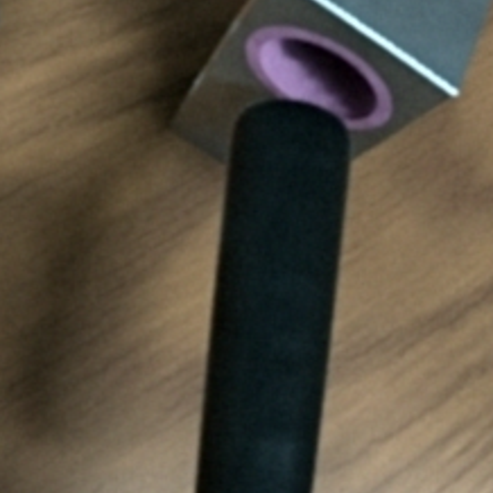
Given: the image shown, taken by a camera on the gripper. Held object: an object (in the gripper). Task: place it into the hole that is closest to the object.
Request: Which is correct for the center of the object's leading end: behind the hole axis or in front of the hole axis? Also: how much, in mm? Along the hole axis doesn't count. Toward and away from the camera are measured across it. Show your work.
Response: Leading end at (294, 116), hole at (317, 80)
Gap along the axis ≈ 7.7 mm
Pushed straight in, it lands at (313, 80)
Its miss has a component of 1.6 px away from the viewer
Scale that way ≈ 3.33 px/mm
Offset = 1.6 / 3.33 = 0.5 mm
=> Behind, 0.5 mm

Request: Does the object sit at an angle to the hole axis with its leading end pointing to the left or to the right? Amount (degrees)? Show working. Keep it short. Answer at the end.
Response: Leading end at (294, 116)
50 mm back along its center line: (258, 438)
If it were straight, that would be at (145, 404)
The difference has a component of 115.7 px to the right
At about 7.42 px/mm, that's 115.7 / 7.42 = 15.6 mm
Its rear end leans asin(15.6 / 50) = 18° that way, so its leading end points to the left
=> Left, 18°
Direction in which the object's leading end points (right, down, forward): [0.10, -0.89, 0.44]
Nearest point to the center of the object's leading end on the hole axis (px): (299, 116)
